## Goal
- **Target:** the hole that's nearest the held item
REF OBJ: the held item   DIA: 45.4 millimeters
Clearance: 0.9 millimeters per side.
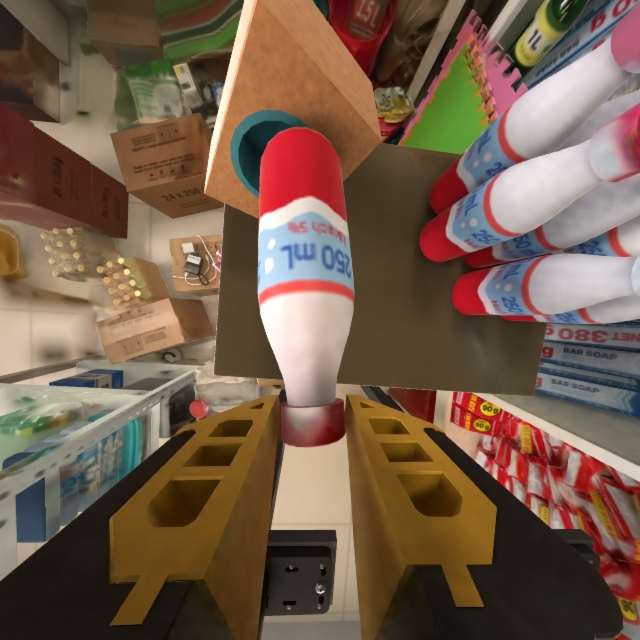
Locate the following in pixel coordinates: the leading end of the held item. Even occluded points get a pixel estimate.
[301, 170]
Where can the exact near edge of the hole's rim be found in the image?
[277, 120]
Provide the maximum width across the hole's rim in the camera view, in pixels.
87
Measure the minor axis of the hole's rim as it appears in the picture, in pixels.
74
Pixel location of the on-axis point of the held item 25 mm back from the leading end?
[302, 205]
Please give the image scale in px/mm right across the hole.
1.7
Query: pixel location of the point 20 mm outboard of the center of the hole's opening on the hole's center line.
[279, 194]
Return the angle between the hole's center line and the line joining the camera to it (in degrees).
37
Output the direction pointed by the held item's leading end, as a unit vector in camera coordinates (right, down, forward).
[-0.06, -0.97, 0.25]
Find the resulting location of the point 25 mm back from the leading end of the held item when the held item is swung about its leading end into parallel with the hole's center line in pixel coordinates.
[302, 204]
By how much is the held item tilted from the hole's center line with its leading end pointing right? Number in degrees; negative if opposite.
-1
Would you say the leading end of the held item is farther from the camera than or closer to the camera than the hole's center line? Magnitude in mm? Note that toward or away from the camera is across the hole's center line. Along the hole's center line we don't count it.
6 mm closer
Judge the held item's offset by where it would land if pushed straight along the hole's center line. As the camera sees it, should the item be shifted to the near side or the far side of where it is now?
the far side
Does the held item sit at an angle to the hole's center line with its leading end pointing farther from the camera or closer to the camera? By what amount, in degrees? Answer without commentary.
1 degree closer
